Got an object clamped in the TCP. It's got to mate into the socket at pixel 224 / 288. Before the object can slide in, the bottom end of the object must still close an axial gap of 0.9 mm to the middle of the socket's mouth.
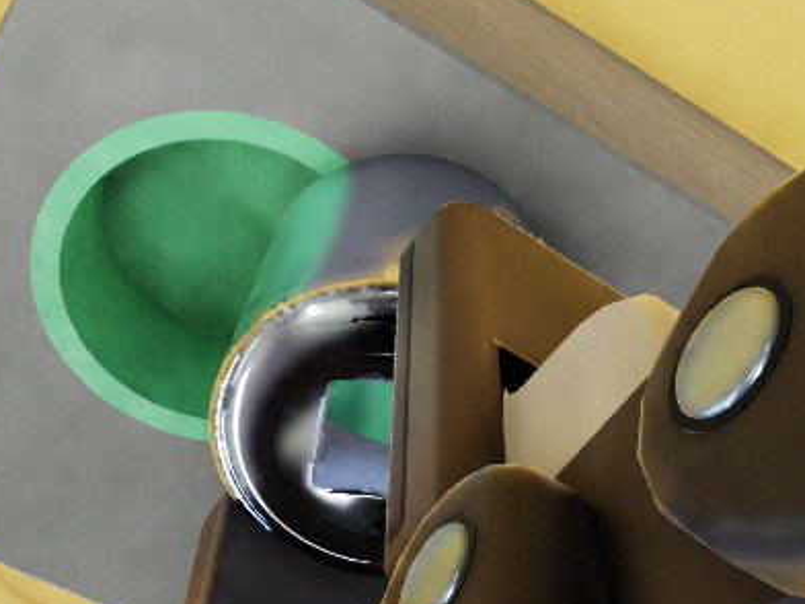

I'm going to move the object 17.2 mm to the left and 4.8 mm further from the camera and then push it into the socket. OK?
No. Tilt the object's rear end 2.7° to the right, pivoting on its leading end. Then make that move, and push it straight in.
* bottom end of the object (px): [409, 282]
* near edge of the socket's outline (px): [247, 142]
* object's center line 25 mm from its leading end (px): [387, 426]
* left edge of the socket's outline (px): [59, 258]
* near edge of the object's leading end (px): [438, 154]
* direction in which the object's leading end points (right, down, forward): [-0.02, -0.44, 0.90]
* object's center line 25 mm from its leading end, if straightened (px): [401, 433]
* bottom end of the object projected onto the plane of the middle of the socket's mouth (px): [409, 278]
